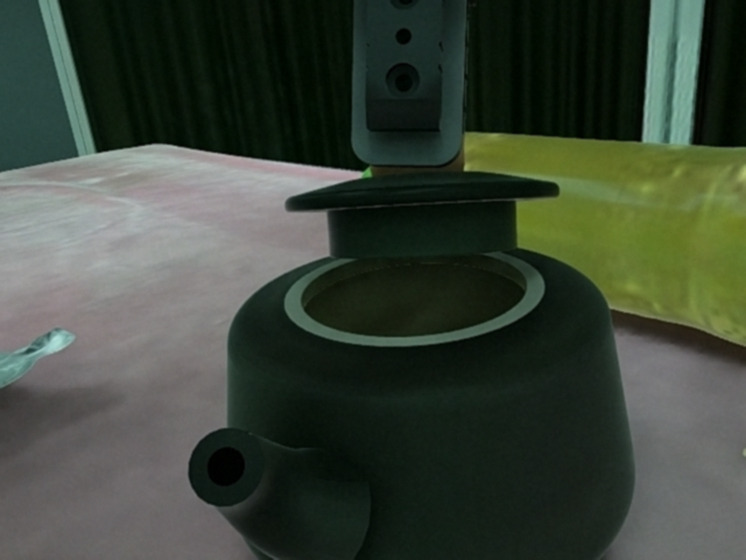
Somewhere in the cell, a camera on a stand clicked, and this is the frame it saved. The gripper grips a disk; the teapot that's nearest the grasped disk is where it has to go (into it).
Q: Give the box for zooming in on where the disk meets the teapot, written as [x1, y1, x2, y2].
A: [170, 30, 560, 420]
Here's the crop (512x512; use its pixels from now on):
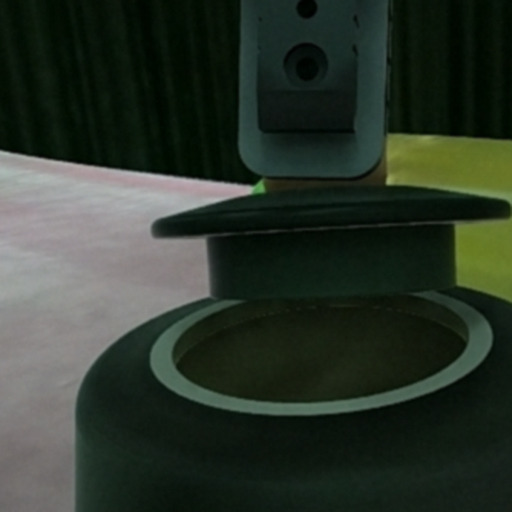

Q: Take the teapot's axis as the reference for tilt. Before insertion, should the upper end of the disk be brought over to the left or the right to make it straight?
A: left

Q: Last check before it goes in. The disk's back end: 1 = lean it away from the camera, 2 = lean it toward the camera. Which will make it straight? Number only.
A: 2

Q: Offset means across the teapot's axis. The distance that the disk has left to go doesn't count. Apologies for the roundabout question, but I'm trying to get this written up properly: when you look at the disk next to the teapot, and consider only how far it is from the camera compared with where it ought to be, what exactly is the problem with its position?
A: It's too far from the camera

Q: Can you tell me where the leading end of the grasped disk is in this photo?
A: (331, 290)

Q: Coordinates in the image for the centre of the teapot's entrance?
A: (318, 335)

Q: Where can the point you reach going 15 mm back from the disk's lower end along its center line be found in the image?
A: (327, 202)

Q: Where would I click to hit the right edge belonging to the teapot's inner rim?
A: (467, 324)

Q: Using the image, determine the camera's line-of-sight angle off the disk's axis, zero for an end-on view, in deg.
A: 87°

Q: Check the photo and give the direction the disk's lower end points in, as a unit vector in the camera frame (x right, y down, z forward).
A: [0.05, 0.99, 0.10]

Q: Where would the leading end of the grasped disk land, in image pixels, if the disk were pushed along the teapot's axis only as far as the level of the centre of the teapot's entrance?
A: (334, 328)
